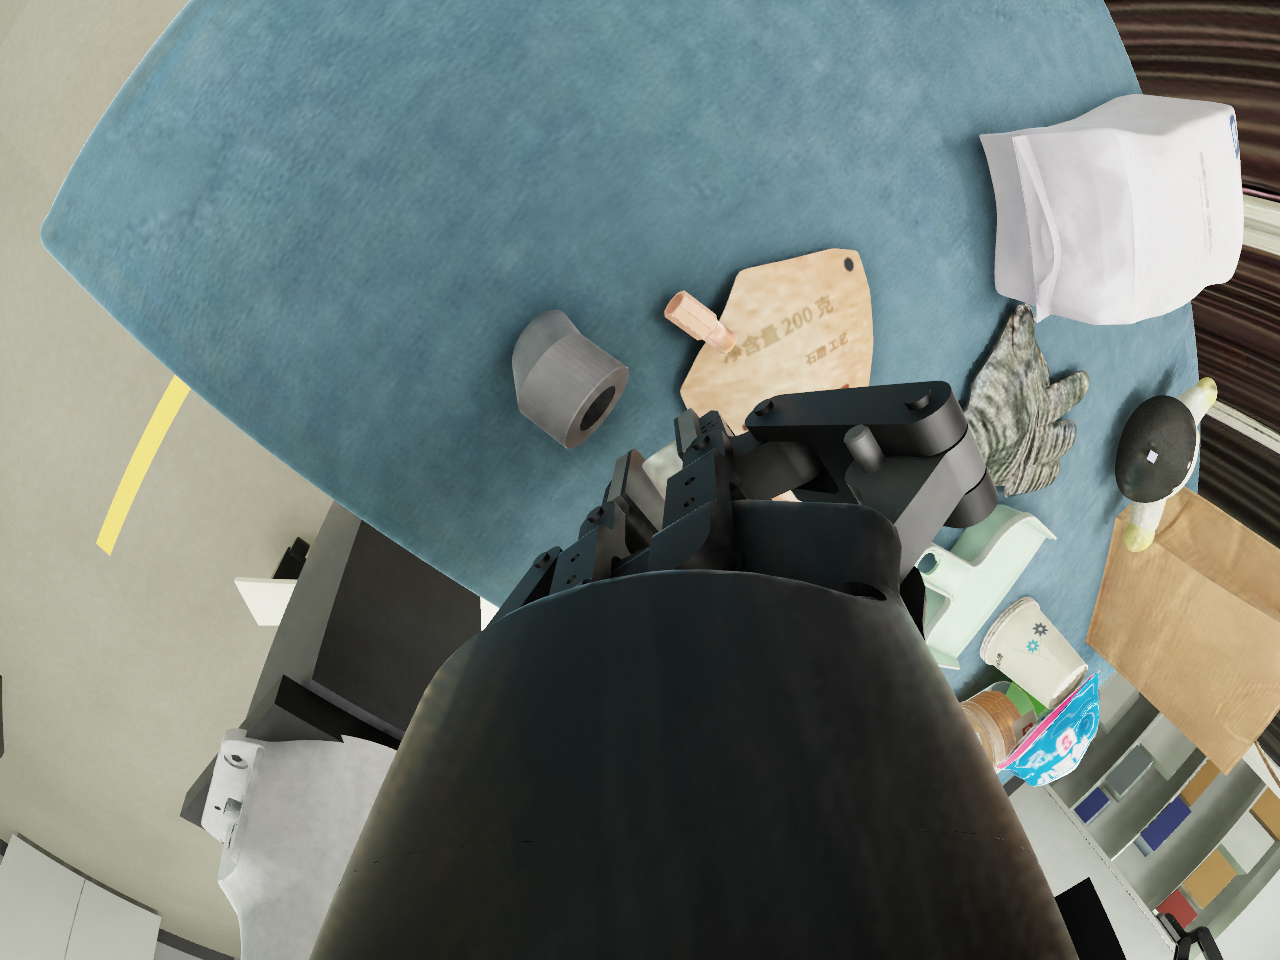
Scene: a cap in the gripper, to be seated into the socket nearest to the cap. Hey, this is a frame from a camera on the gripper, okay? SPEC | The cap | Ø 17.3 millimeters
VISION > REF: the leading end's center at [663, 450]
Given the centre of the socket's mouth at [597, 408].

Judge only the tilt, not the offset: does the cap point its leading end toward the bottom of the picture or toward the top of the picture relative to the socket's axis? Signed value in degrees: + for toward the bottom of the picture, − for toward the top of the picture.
-19
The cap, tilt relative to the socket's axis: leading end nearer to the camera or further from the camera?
nearer
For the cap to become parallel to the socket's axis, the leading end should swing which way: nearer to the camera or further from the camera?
further
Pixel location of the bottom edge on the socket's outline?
[581, 430]
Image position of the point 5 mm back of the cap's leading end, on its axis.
[671, 462]
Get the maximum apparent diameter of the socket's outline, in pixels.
55 px
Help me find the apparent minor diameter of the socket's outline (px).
15 px
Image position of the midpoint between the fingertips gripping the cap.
[672, 463]
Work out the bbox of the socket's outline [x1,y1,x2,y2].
[579, 386, 615, 430]
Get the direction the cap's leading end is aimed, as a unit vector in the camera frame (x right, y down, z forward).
[-0.55, -0.83, 0.05]
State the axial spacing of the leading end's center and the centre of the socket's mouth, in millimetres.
25.6 mm
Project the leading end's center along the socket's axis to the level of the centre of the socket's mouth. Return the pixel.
[601, 403]
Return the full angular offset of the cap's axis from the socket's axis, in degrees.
19 degrees
